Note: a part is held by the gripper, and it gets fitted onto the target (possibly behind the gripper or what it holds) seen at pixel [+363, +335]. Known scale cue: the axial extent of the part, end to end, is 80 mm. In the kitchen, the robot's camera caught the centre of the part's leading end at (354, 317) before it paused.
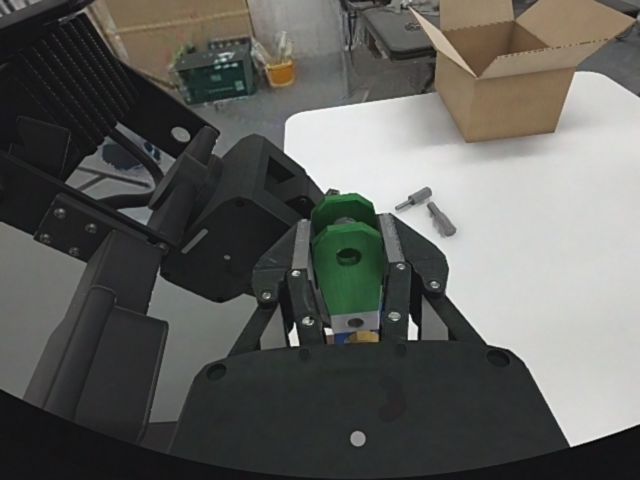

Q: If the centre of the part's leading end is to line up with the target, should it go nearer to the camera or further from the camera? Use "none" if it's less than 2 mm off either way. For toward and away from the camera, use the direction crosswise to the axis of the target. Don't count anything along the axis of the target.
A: further
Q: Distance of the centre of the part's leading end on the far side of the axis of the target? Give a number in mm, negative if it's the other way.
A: -3.4
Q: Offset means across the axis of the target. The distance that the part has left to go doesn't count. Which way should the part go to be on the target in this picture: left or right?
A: right
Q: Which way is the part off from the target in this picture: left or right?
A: left
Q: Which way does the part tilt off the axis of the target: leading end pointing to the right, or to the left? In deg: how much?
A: 0 degrees
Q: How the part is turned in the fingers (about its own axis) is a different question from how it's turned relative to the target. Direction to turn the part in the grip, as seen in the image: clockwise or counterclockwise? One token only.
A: clockwise
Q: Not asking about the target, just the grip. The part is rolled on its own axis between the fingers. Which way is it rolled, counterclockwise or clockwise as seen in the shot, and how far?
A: Counterclockwise, 2°
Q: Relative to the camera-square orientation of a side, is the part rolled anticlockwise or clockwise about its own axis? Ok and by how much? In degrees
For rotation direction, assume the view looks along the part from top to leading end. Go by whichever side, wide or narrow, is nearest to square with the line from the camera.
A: 1 degree anticlockwise
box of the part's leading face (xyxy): [330, 300, 379, 334]
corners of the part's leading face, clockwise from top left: (330, 305), (374, 300), (379, 329), (332, 334)
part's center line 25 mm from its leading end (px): (351, 290)
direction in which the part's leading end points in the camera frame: [0.12, 0.70, 0.70]
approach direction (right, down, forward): [0.13, 0.71, 0.69]
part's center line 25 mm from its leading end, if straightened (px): (351, 290)
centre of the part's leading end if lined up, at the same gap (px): (360, 311)
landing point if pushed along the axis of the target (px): (357, 340)
